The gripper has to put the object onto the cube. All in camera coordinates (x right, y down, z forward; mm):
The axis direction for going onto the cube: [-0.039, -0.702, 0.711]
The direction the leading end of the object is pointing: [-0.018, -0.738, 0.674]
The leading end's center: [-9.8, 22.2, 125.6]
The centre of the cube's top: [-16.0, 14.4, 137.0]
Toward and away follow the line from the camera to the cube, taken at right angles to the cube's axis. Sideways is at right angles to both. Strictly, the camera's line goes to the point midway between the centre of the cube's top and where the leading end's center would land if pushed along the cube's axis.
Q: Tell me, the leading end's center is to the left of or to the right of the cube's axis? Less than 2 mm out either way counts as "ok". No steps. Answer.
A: Right
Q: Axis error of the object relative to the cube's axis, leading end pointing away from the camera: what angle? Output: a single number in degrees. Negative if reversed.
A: -3.0
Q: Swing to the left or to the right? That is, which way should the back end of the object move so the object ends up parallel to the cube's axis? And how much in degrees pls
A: Right, 1.0°
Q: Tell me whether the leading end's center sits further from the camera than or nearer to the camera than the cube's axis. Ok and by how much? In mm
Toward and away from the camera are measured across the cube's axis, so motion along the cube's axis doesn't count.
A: Nearer, 3.0 mm
